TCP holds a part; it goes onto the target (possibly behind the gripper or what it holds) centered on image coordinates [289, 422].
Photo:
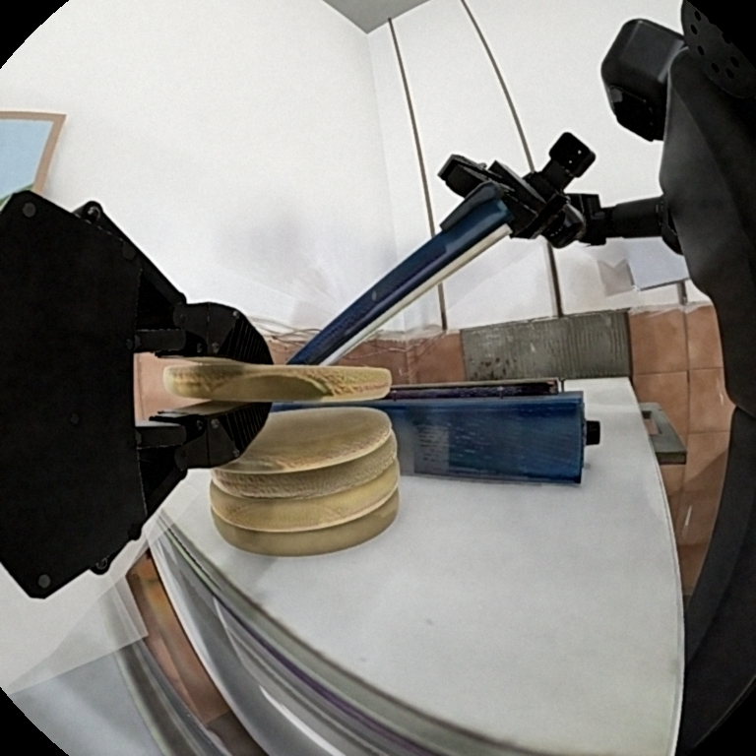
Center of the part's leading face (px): (274, 392)
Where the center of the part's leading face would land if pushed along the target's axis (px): (279, 429)
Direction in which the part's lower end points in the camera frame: [-0.02, 1.00, 0.01]
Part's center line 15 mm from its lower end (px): (274, 370)
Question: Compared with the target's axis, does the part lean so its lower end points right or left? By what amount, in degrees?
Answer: Left, 7°
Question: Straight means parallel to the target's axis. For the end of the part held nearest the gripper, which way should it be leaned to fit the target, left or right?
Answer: left
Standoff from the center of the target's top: 24.6 mm
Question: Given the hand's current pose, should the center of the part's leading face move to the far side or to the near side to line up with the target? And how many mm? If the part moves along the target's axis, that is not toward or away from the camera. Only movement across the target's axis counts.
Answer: Can't tell exactly from this view: probably between 8.0 mm to the far side and 28.0 mm to the far side. I'd look again from closer, or from another side.
